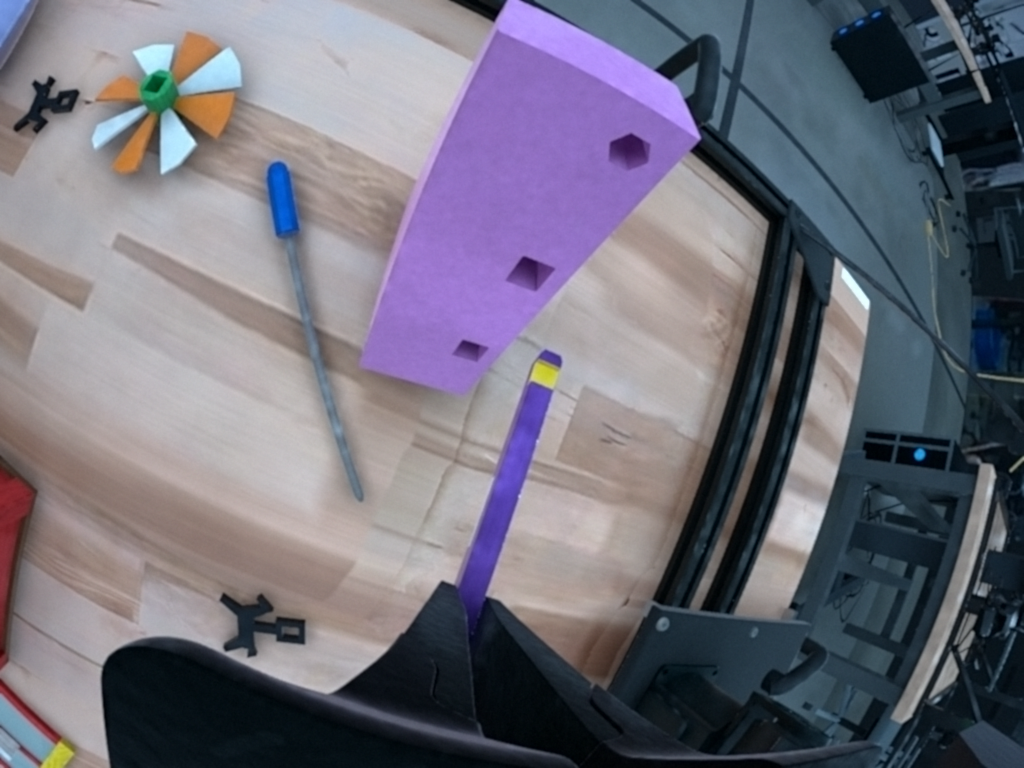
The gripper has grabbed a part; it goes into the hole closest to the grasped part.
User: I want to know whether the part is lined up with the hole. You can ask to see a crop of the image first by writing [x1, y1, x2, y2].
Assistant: [370, 200, 670, 500]
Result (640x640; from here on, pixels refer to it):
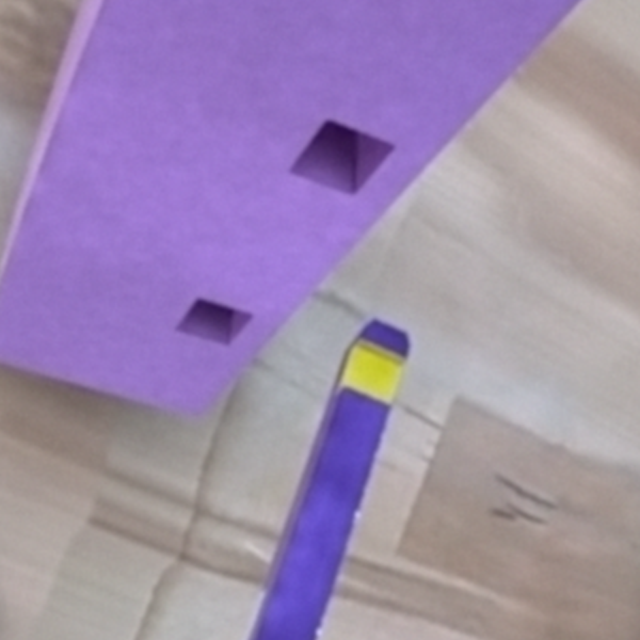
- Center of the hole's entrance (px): (341, 159)
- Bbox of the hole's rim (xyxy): [286, 117, 397, 196]
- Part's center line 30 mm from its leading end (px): (303, 567)
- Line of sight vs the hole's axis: 48°
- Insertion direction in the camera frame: [0.08, -0.88, 0.47]
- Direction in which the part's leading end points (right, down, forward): [0.31, -0.85, 0.43]
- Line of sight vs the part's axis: 60°
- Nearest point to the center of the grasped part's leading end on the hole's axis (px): (328, 327)
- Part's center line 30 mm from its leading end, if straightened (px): (369, 578)
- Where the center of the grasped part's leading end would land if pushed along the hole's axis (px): (388, 166)
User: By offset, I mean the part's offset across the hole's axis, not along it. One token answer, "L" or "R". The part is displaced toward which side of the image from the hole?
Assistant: R
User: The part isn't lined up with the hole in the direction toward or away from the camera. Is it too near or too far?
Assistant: Too far
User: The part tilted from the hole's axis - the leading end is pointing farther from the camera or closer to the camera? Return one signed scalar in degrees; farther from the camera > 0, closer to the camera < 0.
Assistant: -1
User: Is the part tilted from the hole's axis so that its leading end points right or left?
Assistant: Right
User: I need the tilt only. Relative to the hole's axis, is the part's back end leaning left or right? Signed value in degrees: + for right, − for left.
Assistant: -14
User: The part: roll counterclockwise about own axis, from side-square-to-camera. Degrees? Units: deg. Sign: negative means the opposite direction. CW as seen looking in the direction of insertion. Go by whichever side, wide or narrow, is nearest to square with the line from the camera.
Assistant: -10
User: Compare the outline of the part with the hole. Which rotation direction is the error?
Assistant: Counterclockwise
